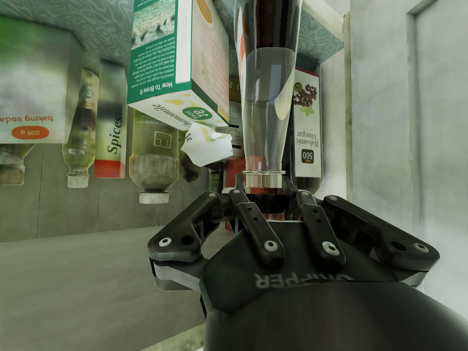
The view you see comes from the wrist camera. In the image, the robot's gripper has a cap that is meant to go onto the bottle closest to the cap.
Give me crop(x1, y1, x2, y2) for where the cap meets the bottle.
crop(220, 170, 320, 270)
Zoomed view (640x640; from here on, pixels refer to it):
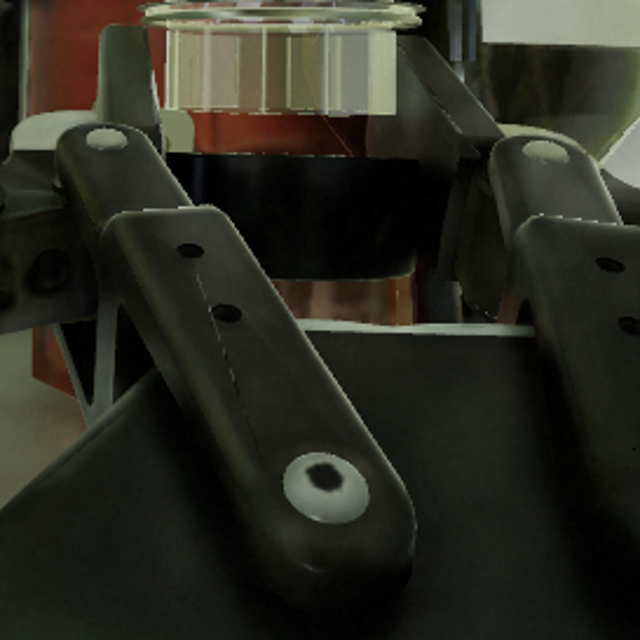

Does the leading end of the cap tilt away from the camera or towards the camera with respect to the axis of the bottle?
Away

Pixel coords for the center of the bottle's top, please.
(276, 111)

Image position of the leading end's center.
(273, 155)

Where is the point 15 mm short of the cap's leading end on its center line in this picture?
(272, 259)

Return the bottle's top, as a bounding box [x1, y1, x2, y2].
[165, 107, 392, 115]

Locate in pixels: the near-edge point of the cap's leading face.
(273, 153)

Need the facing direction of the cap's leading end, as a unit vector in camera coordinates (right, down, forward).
[0.03, -0.99, 0.12]

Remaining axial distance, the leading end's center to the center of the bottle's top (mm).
6.3 mm

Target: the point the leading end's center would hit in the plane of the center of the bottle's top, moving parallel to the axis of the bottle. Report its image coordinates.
(273, 112)

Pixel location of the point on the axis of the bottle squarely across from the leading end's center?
(275, 151)
